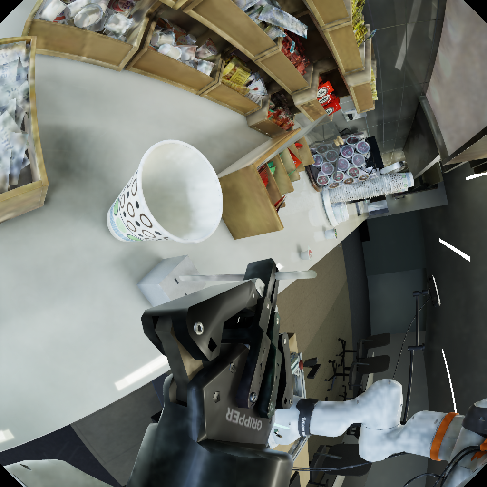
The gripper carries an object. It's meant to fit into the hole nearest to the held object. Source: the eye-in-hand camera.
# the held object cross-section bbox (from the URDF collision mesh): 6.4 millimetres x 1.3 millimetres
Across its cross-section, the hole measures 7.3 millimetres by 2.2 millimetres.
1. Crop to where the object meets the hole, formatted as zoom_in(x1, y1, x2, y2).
zoom_in(140, 220, 240, 320)
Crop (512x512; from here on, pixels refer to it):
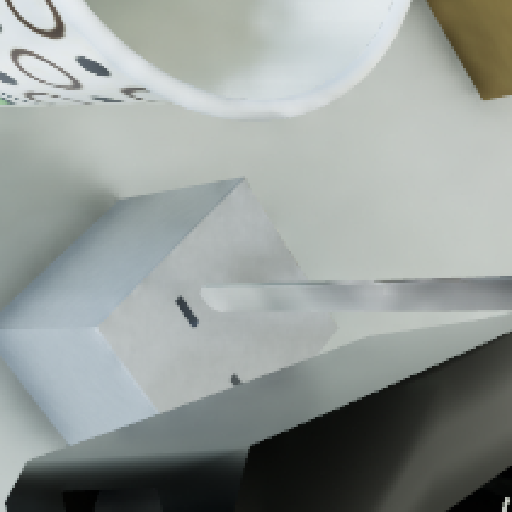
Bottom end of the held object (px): (204, 297)
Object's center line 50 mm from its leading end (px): (385, 295)
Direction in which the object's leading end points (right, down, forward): [-0.81, 0.11, 0.57]
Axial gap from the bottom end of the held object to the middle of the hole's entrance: 5.9 mm
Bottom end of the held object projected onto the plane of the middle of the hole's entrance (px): (187, 298)
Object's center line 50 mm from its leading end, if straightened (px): (382, 284)
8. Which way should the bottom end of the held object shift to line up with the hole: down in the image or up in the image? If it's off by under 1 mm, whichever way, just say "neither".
Down
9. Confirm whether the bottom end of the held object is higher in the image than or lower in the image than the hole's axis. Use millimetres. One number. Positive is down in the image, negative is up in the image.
-2.7
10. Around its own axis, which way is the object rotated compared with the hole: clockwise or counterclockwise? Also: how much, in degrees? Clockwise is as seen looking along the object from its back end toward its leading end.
Counterclockwise, 1.0 deg
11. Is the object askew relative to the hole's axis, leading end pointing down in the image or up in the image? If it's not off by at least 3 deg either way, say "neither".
neither
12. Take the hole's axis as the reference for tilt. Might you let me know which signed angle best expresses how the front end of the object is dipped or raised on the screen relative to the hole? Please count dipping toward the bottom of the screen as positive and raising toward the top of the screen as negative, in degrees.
-2.2°
